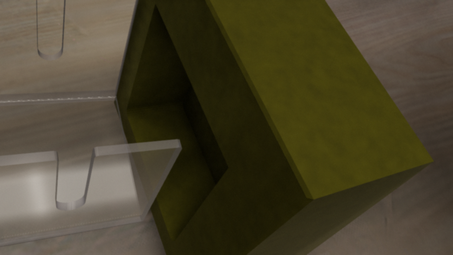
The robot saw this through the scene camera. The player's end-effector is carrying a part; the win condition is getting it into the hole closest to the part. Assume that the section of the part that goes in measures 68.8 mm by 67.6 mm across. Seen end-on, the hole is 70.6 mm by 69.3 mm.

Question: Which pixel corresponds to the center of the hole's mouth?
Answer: [164, 133]
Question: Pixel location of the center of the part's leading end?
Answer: [140, 114]
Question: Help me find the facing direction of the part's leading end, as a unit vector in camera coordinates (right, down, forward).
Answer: [0.90, -0.08, 0.43]
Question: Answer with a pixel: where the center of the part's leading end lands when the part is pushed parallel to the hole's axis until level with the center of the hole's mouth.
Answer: [156, 111]
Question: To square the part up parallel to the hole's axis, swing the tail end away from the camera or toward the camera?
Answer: toward
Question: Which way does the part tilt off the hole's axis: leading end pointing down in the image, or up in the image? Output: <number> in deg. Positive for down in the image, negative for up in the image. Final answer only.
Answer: +5.0
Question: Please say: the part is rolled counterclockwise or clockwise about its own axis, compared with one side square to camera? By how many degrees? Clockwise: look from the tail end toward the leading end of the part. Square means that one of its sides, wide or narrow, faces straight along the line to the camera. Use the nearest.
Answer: counterclockwise, 31.7°
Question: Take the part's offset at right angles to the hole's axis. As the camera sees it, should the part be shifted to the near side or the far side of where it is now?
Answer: the near side
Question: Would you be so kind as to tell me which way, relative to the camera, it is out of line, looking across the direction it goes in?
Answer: Away from the camera
